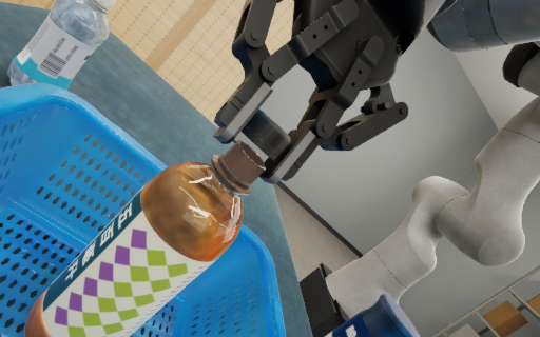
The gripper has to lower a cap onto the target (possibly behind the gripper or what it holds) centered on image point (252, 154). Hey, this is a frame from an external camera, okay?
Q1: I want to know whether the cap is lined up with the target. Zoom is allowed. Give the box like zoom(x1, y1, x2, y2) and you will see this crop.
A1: zoom(200, 110, 310, 220)
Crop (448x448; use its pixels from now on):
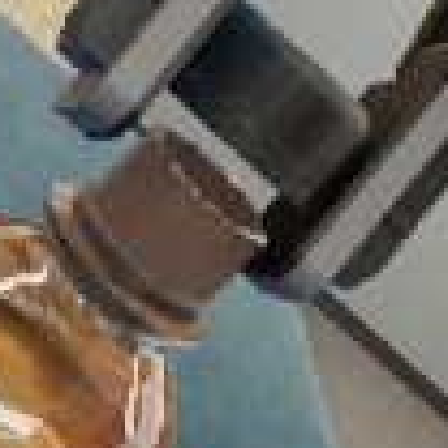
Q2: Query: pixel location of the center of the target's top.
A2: [212, 182]
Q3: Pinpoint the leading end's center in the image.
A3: [223, 140]
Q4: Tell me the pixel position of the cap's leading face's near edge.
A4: [222, 138]
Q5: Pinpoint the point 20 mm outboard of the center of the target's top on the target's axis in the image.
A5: [311, 88]
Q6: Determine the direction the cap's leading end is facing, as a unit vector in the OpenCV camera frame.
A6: [-0.68, 0.74, 0.02]
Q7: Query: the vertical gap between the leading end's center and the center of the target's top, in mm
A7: 5.8 mm
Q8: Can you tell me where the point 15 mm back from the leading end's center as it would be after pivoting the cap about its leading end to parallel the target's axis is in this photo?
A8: [298, 68]
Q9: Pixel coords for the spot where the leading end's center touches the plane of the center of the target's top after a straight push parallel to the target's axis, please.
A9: [195, 167]
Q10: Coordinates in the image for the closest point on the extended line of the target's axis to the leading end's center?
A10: [240, 156]
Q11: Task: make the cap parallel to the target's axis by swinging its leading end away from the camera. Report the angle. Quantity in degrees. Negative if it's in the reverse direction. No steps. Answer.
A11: 11
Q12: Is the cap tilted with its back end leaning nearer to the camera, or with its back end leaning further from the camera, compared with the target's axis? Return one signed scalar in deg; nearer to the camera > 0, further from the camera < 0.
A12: -11
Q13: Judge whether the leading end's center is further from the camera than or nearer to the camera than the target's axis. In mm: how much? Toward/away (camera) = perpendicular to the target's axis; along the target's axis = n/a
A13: Hard to tell from this view: probably between 8.0 mm nearer and 4.0 mm further. A closer look or another angle would help.
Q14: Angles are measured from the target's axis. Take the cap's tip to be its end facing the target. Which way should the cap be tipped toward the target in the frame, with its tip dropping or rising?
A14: rising
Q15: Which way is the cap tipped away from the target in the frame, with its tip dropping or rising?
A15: dropping
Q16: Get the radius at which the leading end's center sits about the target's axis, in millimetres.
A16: 3.6 mm
